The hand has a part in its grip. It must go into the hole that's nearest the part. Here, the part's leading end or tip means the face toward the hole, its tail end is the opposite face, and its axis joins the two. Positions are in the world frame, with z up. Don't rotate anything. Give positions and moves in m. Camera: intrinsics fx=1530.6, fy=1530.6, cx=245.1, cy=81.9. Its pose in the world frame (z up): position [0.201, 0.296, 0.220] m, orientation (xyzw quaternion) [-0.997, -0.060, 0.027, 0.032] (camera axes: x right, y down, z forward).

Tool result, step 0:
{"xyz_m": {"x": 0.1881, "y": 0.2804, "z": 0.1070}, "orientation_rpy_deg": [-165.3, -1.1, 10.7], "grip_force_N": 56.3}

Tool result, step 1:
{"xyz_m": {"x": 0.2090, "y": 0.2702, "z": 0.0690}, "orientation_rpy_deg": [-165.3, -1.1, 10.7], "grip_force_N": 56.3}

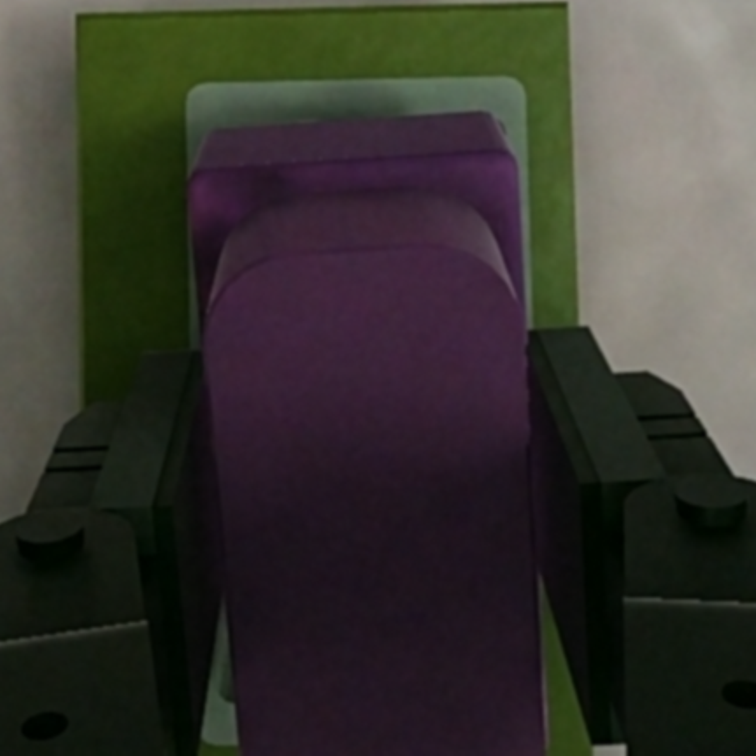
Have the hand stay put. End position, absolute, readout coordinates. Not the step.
{"x": 0.2090, "y": 0.2702, "z": 0.0690}
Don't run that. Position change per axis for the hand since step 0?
{"x": 0.0209, "y": -0.0102, "z": -0.0380}
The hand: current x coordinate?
0.2090 m
